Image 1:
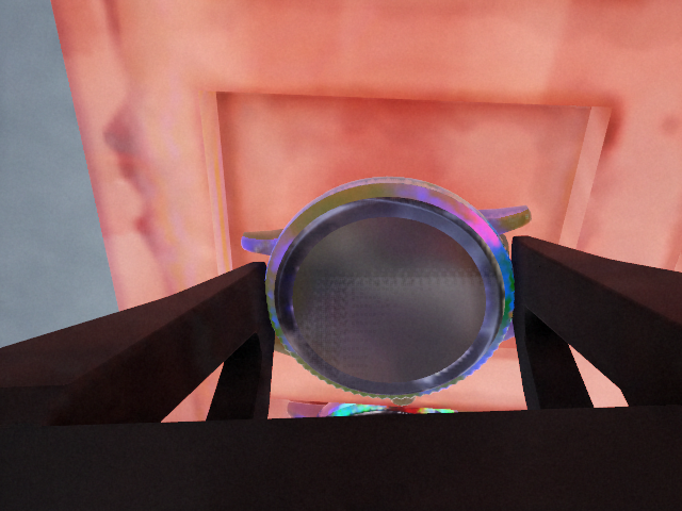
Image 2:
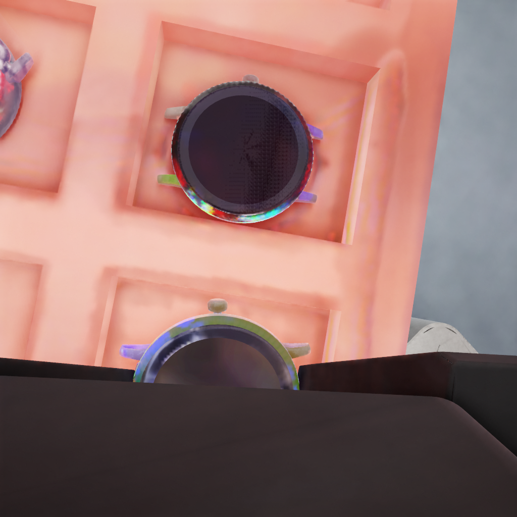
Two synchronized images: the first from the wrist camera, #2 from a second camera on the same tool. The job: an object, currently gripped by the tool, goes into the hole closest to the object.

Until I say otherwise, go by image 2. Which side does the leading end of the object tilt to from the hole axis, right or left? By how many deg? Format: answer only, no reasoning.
Right, 2°
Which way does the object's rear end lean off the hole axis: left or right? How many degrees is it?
Left, 2°
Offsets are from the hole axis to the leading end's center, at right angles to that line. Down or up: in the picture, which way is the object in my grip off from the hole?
up
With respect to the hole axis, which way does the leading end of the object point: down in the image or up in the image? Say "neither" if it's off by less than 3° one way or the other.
Up
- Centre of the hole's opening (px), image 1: (392, 234)
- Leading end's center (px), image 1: (389, 273)
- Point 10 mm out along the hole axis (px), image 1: (391, 268)
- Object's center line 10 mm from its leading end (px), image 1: (388, 301)
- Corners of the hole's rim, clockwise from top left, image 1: (193, 88), (613, 105), (552, 352), (224, 332)
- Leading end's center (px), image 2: (216, 382)
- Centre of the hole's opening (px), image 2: (212, 389)
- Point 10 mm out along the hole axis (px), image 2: (214, 398)
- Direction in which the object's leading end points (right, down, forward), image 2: [-0.10, -0.15, 0.98]
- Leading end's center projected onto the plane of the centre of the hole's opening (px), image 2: (215, 377)
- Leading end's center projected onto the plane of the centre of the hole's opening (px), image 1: (390, 249)
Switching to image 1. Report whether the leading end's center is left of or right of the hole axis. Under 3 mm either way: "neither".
neither
